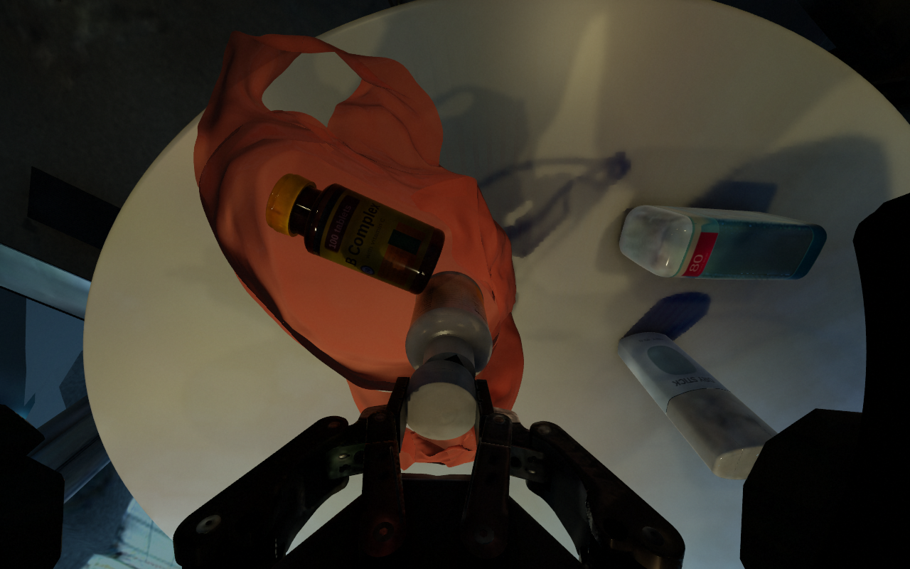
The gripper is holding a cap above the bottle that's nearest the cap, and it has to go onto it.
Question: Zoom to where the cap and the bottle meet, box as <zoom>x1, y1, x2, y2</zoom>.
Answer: <zoom>390, 350, 500, 460</zoom>
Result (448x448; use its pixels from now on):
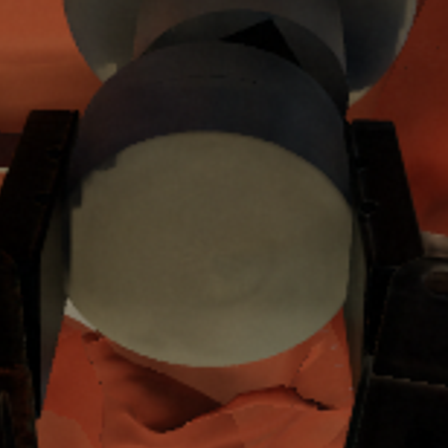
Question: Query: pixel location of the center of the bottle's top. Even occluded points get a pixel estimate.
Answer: (238, 100)
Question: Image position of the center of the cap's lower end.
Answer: (212, 154)
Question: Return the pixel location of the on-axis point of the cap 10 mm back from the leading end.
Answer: (209, 204)
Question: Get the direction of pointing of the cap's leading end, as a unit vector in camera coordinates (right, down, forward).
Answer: [0.00, -0.37, 0.93]
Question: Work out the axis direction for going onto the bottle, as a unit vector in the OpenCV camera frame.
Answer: [-0.01, -0.41, 0.91]
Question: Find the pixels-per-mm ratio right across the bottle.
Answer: 7.1
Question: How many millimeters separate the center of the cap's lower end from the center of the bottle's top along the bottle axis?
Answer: 2.7 mm
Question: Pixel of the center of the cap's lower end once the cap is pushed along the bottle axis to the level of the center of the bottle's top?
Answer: (212, 140)
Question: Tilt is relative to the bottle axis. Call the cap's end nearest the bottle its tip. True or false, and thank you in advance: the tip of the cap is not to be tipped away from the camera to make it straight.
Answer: True
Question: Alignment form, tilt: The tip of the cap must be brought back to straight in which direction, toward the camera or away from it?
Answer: The tip must be brought back 2° toward the camera.
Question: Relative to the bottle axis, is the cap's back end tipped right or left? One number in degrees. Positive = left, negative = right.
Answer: 1
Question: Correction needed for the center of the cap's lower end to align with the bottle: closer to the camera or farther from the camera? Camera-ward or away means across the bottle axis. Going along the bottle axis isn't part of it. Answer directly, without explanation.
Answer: Closer
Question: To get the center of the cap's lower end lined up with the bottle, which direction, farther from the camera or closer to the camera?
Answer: Closer
